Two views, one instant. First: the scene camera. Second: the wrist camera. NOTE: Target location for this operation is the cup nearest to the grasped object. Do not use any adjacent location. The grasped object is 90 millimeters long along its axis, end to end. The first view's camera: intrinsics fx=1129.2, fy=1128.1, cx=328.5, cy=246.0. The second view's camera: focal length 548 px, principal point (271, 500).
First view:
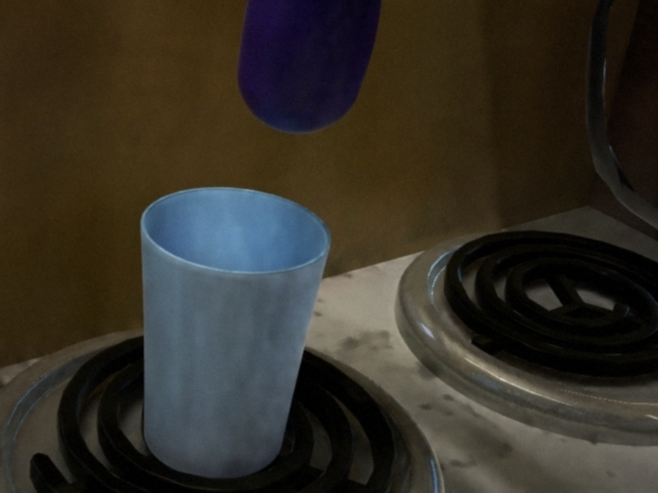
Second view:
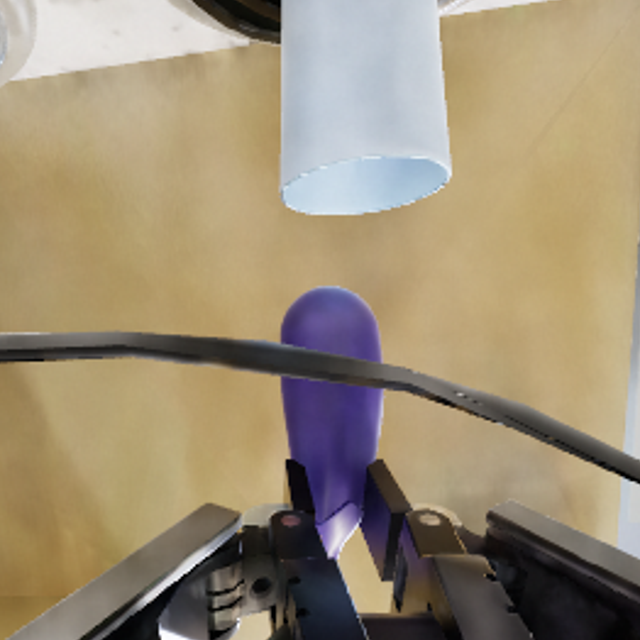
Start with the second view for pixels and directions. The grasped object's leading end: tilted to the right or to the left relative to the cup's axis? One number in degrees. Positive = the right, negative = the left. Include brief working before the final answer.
Leading end at (325, 287)
50 mm back along its center line: (332, 453)
If it were straight, that would be at (333, 452)
The difference has a component of 0.4 px to the left
At about 3.18 px/mm, that's 0.4 / 3.18 = 0.1 mm
Its rear end leans asin(0.1 / 50) = 0° that way
Answer: 0

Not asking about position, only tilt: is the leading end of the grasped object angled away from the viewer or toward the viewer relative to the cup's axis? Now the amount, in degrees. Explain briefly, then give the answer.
If it were straight, the grasped object would be seen about 82° from end-on
It's seen about 77° from end-on
Its rear end leans 82 - 77 = 5° toward the viewer, so its leading end points away from the viewer
Answer: Away, 5°

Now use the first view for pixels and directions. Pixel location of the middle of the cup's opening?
(237, 227)

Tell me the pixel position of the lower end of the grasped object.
(288, 128)

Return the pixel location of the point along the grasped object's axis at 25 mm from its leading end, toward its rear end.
(306, 34)

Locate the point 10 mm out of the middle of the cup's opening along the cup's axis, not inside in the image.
(241, 191)

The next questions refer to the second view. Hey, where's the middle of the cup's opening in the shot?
(363, 189)

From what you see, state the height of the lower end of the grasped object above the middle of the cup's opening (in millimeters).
25.8 mm

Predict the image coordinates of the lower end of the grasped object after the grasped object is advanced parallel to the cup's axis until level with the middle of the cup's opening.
(321, 193)

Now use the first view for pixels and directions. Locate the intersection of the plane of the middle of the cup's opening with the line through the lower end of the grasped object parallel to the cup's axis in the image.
(276, 220)

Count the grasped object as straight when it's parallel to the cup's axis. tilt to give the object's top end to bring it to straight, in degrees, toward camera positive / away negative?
-3°

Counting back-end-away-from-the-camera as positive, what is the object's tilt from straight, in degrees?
-3 degrees
